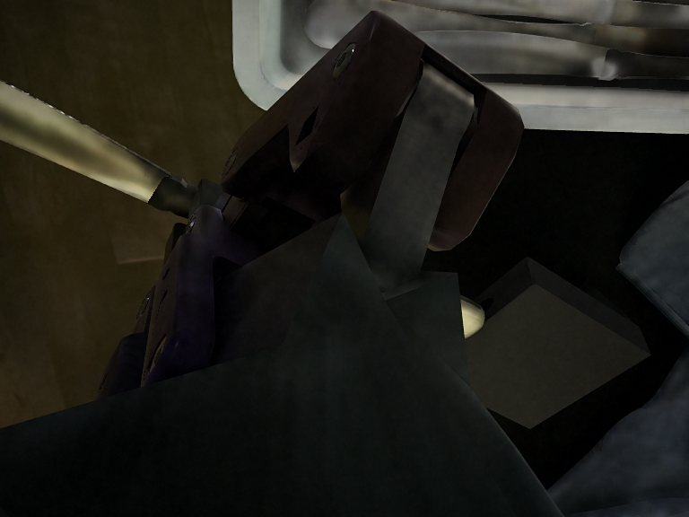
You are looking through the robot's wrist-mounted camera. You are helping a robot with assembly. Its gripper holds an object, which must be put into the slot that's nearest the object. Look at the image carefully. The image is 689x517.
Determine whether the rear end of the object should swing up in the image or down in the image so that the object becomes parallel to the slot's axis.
Up
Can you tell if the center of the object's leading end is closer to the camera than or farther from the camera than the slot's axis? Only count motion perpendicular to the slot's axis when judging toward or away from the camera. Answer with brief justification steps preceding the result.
Leading end at [476, 330], slot at [472, 316]
Gap along the axis ≈ 2.8 mm
Pushed straight in, it lands at [482, 333]
Its miss has a component of 17.0 px closer to the camera
Scale that way ≈ 1.64 px/mm
Offset = 17.0 / 1.64 = 10.4 mm
=> Closer
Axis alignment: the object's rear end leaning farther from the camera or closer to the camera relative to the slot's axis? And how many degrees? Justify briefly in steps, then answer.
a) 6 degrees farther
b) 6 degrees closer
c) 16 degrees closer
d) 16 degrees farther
Leading end at [476, 330]
50 mm back along its center line: [362, 278]
If it were straight, that would be at [360, 266]
The difference has a component of 6.3 px closer to the camera
At about 1.28 px/mm, that's 6.3 / 1.28 = 4.9 mm
Its rear end leans asin(4.9 / 50) = 6° that way, so its leading end points farther from the camera
=> b
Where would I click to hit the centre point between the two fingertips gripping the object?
[217, 223]
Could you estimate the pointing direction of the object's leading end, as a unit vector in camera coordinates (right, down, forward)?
[0.81, 0.37, 0.46]
